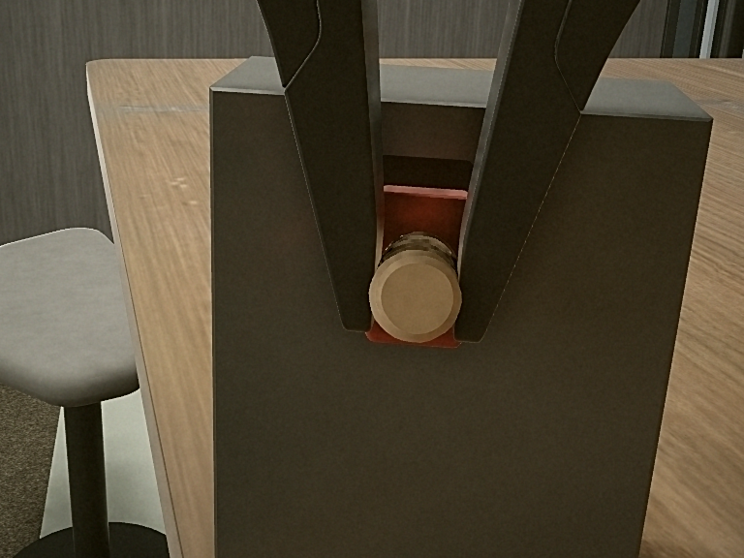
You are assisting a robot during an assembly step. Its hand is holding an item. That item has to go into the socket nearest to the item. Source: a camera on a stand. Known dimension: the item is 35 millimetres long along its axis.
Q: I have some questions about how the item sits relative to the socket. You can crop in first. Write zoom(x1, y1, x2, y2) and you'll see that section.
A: zoom(240, 140, 620, 520)
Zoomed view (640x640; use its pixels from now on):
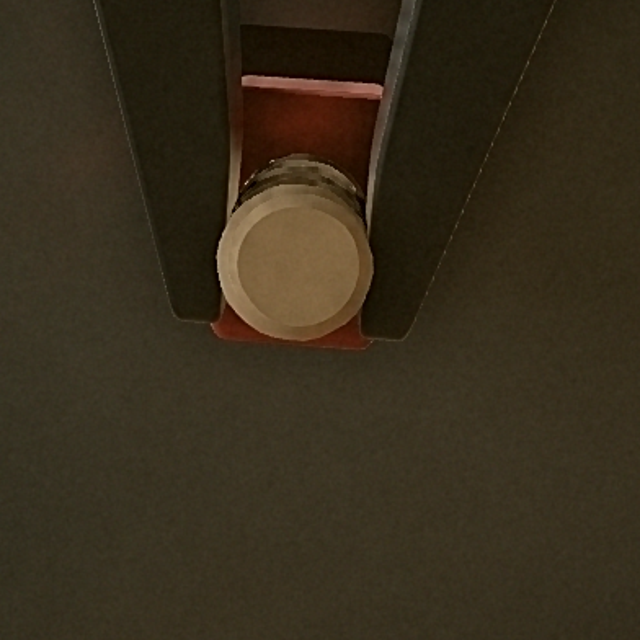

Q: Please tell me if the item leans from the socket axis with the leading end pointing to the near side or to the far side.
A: far side

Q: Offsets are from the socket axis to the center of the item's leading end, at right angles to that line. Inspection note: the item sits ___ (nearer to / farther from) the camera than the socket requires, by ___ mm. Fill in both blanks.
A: Farther from, 2.5 mm

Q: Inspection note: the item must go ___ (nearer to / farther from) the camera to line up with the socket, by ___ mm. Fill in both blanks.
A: Nearer to, 2.5 mm
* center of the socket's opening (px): (300, 160)
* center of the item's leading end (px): (303, 199)
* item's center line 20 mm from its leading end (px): (298, 235)
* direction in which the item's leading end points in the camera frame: [0.07, -0.18, 0.98]
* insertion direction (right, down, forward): [0.08, -0.35, 0.93]
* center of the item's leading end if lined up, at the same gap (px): (298, 175)
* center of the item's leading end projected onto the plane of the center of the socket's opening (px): (305, 184)
